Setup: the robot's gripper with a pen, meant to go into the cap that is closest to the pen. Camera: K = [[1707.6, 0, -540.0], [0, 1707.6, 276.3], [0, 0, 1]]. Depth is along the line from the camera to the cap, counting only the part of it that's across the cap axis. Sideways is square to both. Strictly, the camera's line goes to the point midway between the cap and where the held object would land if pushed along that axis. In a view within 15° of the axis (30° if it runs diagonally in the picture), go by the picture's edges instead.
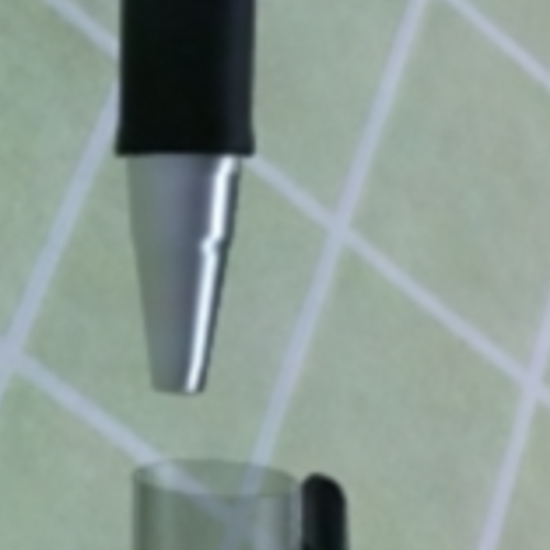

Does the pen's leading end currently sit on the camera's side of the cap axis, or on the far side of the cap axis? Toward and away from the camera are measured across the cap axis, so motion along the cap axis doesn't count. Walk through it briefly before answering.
Leading end at (177, 392), cap at (214, 477)
Gap along the axis ≈ 4.6 mm
Pushed straight in, it lands at (176, 461)
Its miss has a component of 14.0 px away from the camera
Scale that way ≈ 3.62 px/mm
Offset = 14.0 / 3.62 = 3.9 mm
So: far side
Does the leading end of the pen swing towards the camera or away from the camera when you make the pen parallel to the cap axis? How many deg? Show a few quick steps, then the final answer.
If it were straight, the pen would be seen about 79° from end-on
It's seen about 85° from end-on
Its back end leans 85 - 79 = 6° away from the camera, so its leading end points towards the camera
So: away, 6°
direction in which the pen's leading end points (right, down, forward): [-0.01, 1.00, 0.03]
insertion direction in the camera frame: [0.04, 0.99, 0.13]
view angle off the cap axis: 76°
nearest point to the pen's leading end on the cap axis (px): (215, 406)
